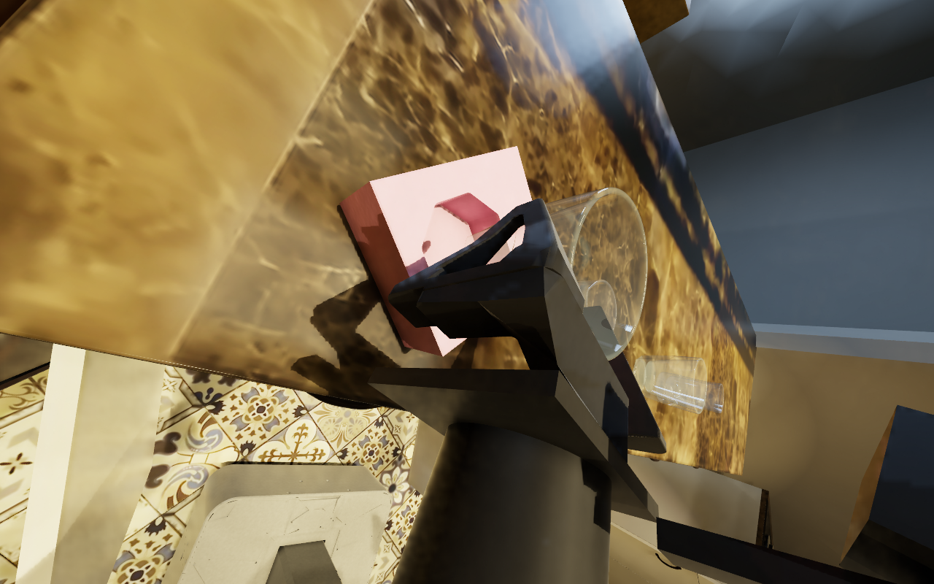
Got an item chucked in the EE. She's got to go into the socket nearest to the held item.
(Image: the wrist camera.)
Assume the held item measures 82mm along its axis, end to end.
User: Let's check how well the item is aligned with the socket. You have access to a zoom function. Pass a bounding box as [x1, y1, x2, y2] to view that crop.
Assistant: [300, 100, 660, 460]
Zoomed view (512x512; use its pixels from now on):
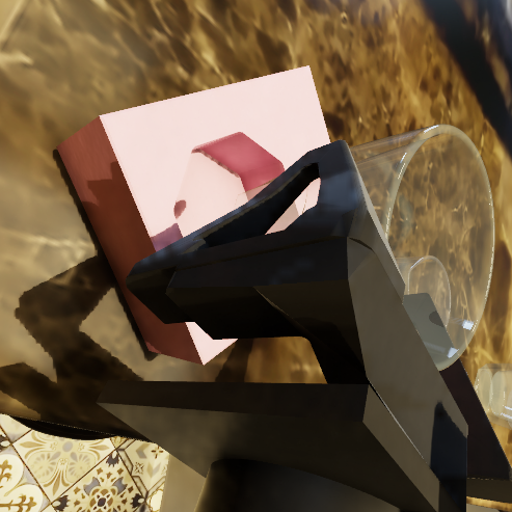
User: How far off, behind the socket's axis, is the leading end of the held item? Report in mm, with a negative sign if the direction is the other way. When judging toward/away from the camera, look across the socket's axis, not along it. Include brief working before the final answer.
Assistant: Leading end at (271,246), socket at (244,214)
Gap along the axis ≈ 2.8 mm
Pushed straight in, it lands at (267,246)
Its miss has a component of 19.3 px away from the viewer
Scale that way ≈ 1.57 px/mm
Offset = 19.3 / 1.57 = 12.3 mm
Answer: +12.3
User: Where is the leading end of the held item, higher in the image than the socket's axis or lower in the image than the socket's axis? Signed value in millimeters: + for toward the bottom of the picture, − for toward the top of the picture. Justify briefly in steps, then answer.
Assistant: Leading end at (271,246), socket at (244,214)
Gap along the axis ≈ 2.8 mm
Pushed straight in, it lands at (267,246)
Its miss has a component of 34.2 px toward the bottom of the picture
Scale that way ≈ 2.16 px/mm
Offset = 34.2 / 2.16 = 15.8 mm
Answer: +15.8
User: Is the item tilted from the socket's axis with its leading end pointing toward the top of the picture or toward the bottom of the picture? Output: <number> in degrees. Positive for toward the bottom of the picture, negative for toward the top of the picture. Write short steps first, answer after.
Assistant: Leading end at (271,246)
50 mm back along its center line: (365,248)
If it were straight, that would be at (365,238)
The difference has a component of 9.7 px toward the bottom of the picture
At about 2.62 px/mm, that's 9.7 / 2.62 = 3.7 mm
Its back end leans asin(3.7 / 50) = 4° that way, so its leading end points toward the top of the picture
Answer: -4
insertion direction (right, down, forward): [-0.65, 0.01, 0.76]
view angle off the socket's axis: 42 degrees
